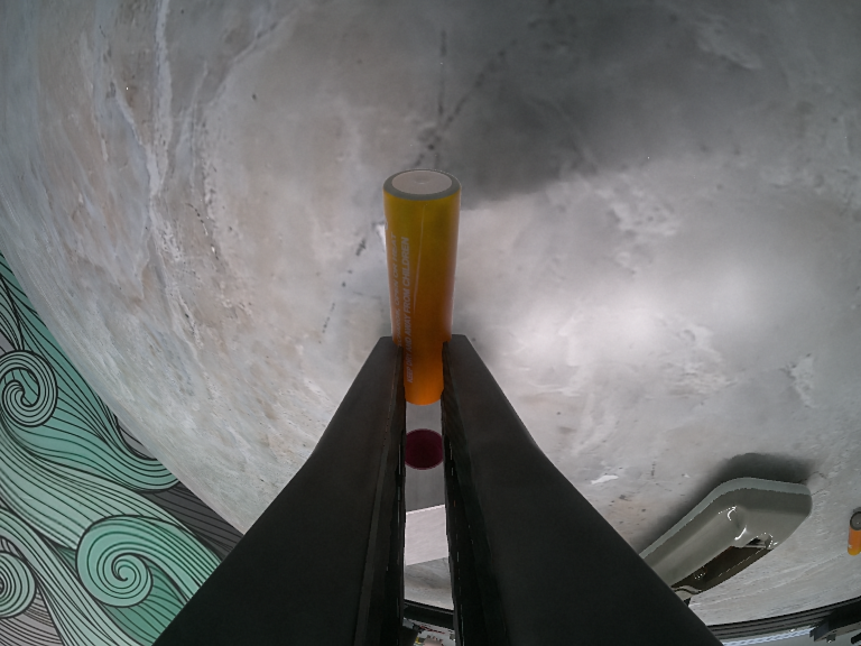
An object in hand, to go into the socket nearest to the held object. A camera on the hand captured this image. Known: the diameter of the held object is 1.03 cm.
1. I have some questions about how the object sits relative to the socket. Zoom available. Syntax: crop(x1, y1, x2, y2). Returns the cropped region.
crop(200, 190, 590, 580)
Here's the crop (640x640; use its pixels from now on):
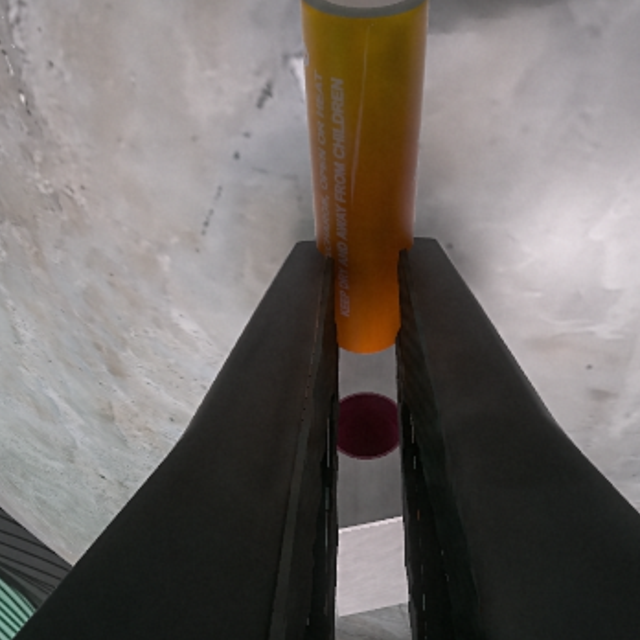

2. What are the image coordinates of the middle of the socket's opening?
[366, 424]

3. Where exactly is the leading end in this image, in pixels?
[364, 327]

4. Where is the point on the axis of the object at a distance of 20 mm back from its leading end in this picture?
[364, 209]

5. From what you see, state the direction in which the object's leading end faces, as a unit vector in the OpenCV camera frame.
[-0.01, 0.72, 0.69]

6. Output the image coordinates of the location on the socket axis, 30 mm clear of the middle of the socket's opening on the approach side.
[363, 291]

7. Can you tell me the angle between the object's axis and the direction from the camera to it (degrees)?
37

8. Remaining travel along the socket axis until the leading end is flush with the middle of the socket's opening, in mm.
26.0 mm

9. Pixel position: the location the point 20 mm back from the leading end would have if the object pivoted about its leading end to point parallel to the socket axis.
[362, 199]

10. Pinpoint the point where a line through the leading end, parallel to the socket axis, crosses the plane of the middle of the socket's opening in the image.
[366, 437]

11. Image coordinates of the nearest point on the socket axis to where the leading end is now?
[363, 313]

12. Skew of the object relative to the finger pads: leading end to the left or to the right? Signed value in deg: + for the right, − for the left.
-1

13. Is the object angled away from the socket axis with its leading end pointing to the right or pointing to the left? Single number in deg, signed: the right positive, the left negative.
0

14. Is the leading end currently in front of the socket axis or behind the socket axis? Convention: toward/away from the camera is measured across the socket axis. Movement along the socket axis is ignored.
In front

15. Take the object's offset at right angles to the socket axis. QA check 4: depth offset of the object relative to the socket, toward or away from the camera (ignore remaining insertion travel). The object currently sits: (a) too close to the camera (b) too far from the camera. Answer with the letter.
a

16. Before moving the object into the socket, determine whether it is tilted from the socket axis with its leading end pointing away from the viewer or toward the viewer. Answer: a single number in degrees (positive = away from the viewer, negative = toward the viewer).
4

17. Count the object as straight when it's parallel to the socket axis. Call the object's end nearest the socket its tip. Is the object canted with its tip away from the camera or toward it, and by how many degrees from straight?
Tip away from the camera, 4°

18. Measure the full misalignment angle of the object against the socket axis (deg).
5
